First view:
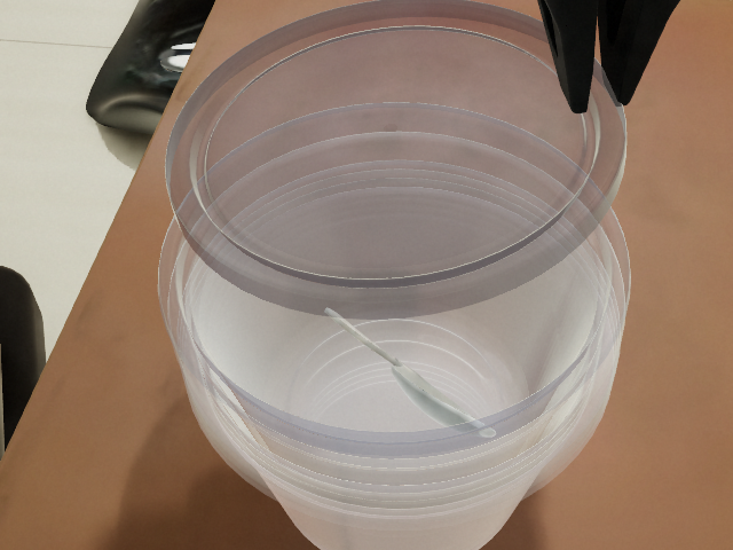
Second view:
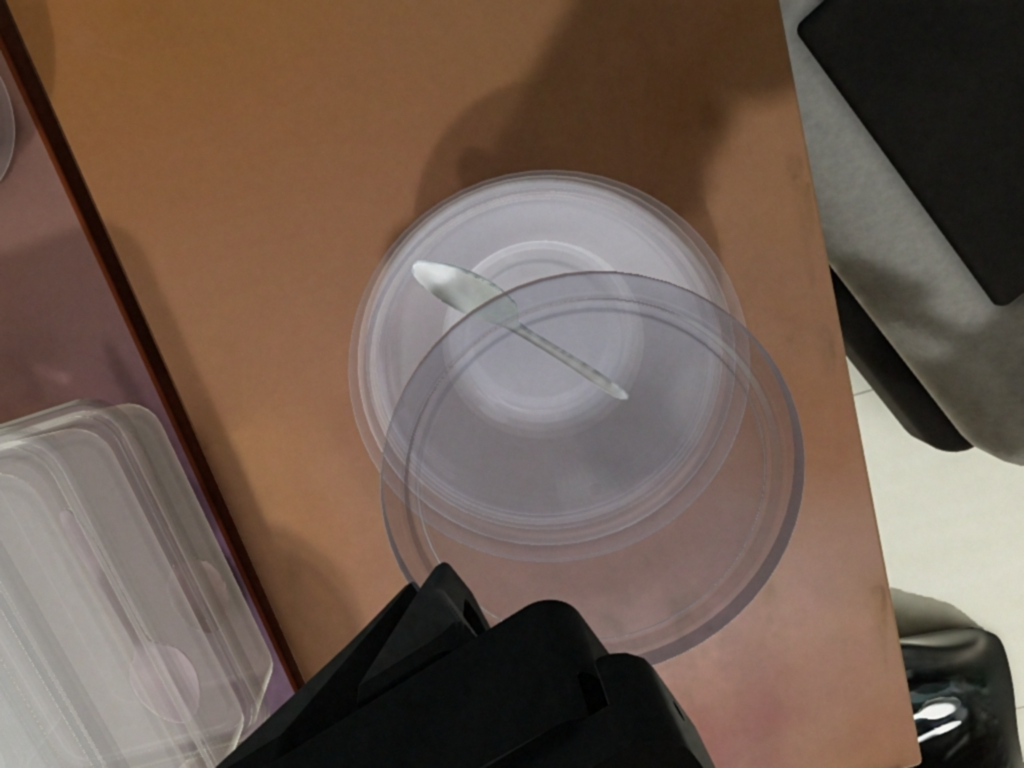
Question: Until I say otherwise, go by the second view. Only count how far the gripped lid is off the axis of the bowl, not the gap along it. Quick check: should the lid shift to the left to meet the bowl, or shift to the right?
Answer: It should shift to the left.

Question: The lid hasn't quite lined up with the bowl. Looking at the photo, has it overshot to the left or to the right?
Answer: It has overshot to the right.

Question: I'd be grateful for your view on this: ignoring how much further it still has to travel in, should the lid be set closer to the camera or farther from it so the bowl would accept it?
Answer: closer

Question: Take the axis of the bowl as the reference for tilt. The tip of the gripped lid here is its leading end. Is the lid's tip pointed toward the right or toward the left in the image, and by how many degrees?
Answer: Toward the left, 5°

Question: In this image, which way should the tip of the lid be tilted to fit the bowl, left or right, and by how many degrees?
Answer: Right, 5 degrees

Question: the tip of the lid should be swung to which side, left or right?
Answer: right
